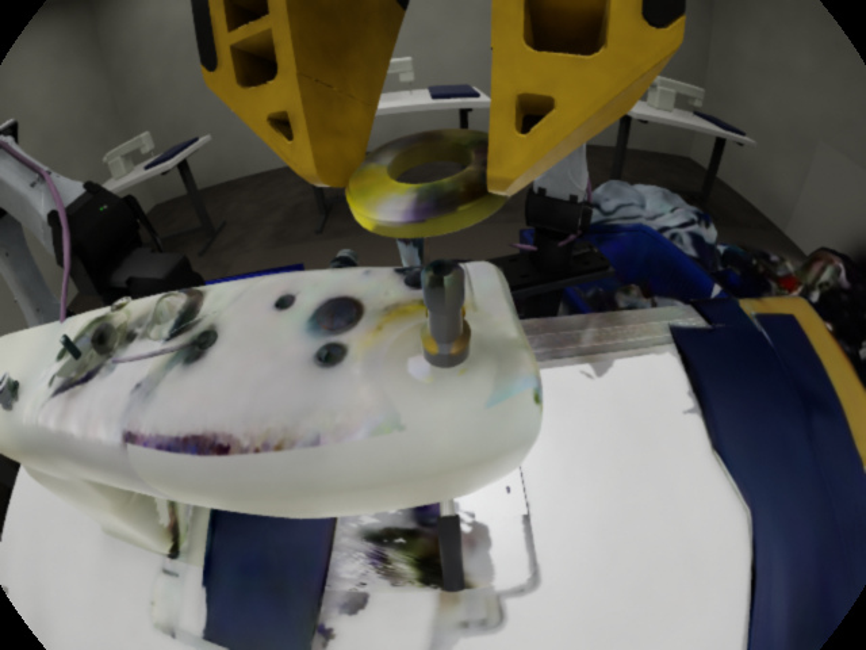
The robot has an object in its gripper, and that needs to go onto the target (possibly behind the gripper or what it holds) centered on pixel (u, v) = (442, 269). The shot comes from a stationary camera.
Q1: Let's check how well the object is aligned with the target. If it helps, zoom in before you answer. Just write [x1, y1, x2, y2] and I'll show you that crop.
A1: [320, 70, 560, 310]
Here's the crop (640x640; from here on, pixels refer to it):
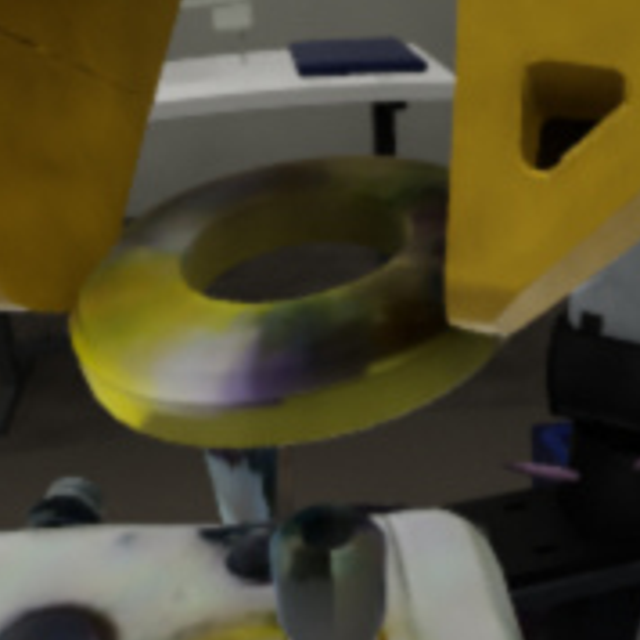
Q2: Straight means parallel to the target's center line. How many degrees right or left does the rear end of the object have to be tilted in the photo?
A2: 4° right.
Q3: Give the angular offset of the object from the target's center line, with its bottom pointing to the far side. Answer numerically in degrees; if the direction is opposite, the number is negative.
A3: 10
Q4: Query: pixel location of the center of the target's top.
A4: x=325, y=532
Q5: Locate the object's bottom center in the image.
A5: x=306, y=300
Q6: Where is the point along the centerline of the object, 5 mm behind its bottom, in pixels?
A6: x=298, y=247
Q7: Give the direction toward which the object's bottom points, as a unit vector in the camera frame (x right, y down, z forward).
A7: [0.14, 0.55, 0.83]
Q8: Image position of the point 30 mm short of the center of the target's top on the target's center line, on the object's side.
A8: x=305, y=224
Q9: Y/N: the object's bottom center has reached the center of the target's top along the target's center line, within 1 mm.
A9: no
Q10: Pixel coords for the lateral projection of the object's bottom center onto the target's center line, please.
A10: x=311, y=300
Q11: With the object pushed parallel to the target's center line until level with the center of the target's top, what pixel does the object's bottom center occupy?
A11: x=322, y=532
